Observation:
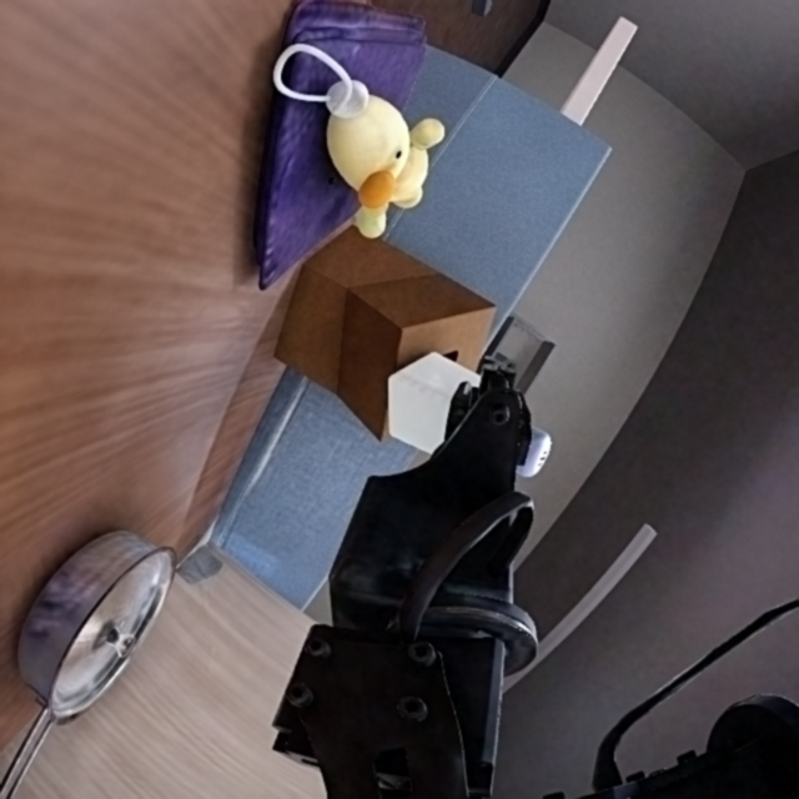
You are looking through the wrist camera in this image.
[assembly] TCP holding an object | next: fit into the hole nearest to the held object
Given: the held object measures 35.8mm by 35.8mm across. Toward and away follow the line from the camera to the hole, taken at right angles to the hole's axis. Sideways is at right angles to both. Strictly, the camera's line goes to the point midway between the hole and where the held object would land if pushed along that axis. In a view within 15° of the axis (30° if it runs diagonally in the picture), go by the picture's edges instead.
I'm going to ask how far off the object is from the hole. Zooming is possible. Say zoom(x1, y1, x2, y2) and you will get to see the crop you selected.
zoom(260, 280, 630, 650)
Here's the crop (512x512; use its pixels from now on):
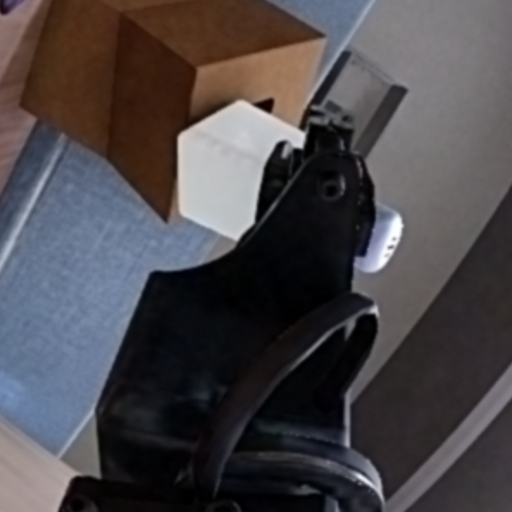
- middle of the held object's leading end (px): (208, 155)
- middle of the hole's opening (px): (232, 146)
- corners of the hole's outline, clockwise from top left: (204, 119), (276, 96), (255, 168), (188, 196)
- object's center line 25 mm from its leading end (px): (262, 182)
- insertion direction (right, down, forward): [-0.61, -0.57, 0.54]
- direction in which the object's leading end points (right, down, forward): [-0.74, -0.38, 0.56]
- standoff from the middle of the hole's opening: 6.2 mm
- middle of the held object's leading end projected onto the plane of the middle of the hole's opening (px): (197, 145)
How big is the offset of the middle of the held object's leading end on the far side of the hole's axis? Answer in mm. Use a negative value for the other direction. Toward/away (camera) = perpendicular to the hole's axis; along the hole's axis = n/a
-18.9
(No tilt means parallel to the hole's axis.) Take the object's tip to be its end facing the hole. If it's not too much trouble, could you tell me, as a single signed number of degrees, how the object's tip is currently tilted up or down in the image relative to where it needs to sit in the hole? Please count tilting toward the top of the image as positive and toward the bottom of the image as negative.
-13°
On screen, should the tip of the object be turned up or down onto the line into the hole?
up
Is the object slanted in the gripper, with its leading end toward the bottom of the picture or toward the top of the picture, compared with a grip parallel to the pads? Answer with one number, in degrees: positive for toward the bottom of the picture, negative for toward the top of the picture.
-1
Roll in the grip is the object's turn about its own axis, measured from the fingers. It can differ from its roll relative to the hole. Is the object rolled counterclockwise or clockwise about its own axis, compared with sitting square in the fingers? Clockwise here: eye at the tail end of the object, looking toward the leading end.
counterclockwise
